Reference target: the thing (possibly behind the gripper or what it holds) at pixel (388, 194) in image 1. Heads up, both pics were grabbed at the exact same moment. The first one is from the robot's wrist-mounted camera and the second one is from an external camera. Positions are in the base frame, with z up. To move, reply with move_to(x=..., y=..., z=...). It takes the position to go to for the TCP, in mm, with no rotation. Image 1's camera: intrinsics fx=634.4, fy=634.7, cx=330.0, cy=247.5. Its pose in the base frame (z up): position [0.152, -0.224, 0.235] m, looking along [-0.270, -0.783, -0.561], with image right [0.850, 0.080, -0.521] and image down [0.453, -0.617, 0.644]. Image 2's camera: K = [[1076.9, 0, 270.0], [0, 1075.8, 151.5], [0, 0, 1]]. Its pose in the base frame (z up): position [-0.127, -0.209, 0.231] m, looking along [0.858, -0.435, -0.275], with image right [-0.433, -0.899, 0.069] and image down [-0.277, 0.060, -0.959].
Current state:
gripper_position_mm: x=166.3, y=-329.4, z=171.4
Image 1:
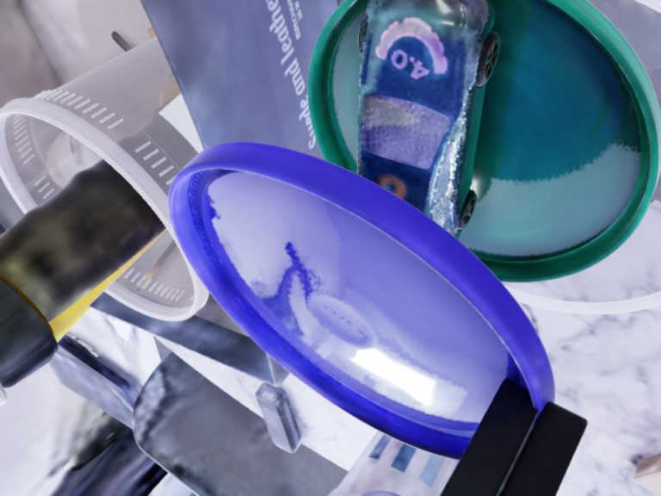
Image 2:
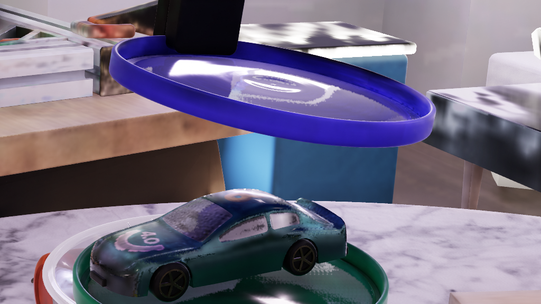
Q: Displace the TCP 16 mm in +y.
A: move_to(x=166.3, y=-313.4, z=171.4)
